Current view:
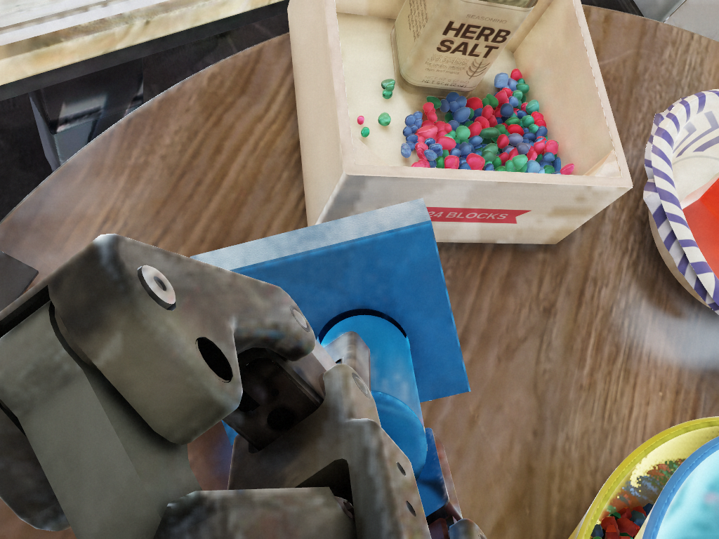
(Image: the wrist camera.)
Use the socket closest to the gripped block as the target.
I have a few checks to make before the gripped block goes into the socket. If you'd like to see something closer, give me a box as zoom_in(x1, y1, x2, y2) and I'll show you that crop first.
zoom_in(260, 240, 450, 430)
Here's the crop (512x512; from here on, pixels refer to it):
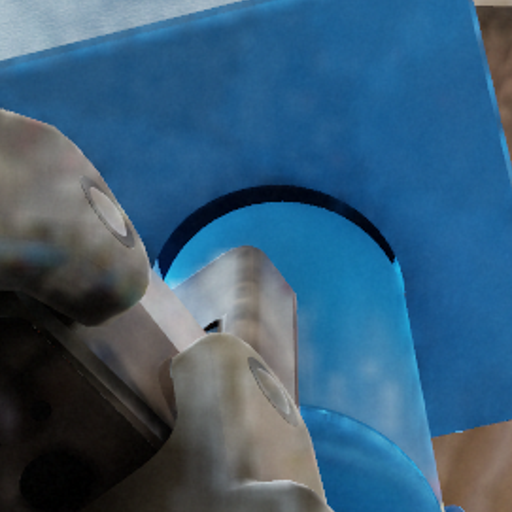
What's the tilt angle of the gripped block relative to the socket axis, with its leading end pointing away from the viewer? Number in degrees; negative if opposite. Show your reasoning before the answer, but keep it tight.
If it were straight, the gripped block would be seen about 27° from end-on
It's seen about 20° from end-on
Its rear end leans 27 - 20 = 7° toward the viewer, so its leading end points away from the viewer
=> +7
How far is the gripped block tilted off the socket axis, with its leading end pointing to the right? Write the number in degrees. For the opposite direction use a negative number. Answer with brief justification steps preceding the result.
Leading end at [282, 320]
10 mm back along its center line: [281, 351]
If it were straight, that would be at [282, 361]
The difference has a component of 0.9 px to the left
At about 8.87 px/mm, that's 0.9 / 8.87 = 0.1 mm
Its rear end leans asin(0.1 / 10) = 1° that way, so its leading end points to the right
=> +1
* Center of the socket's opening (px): [276, 303]
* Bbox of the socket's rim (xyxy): [148, 185, 404, 415]
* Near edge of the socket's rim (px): [274, 184]
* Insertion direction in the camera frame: [0.00, -0.34, 0.94]
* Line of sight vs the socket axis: 27°
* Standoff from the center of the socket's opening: 4.6 mm
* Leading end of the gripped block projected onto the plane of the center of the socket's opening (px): [281, 302]
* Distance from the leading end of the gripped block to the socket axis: 0.6 mm
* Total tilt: 7°
